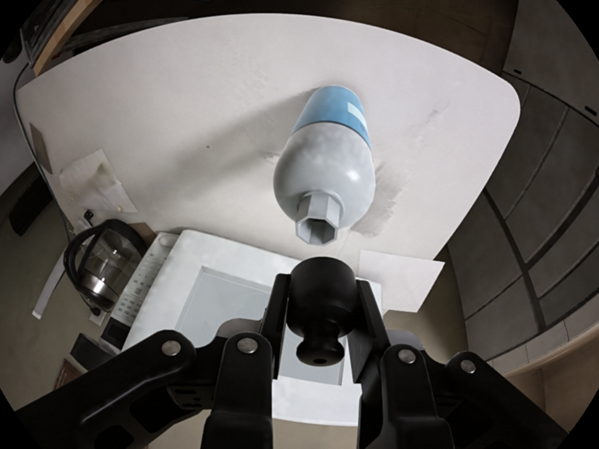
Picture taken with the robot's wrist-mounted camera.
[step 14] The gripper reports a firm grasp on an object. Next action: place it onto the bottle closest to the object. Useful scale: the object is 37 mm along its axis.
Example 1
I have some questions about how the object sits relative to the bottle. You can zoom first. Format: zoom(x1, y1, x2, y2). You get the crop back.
zoom(210, 120, 470, 380)
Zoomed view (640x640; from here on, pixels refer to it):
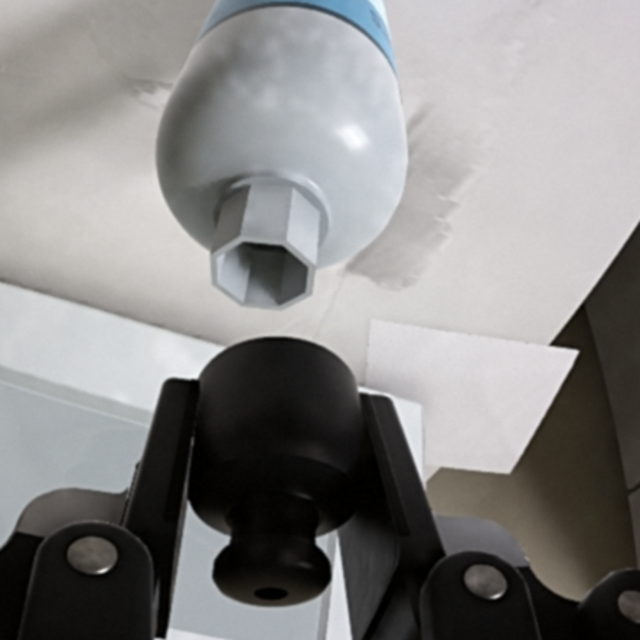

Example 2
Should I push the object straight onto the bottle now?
No. Swing the object's tail end 4 deg left and 13 deg away from the camera, pivoting on its leading end. Move the object 5.8 mm left. Then push it straight on.

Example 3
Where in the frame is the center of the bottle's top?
(262, 275)

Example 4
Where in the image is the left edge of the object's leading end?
(195, 385)

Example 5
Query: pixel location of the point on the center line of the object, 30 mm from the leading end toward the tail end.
(272, 550)

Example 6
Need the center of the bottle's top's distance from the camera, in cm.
11.6 cm

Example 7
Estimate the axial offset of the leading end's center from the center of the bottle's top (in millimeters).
27.2 mm

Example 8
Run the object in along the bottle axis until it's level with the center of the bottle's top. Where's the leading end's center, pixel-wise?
(291, 276)
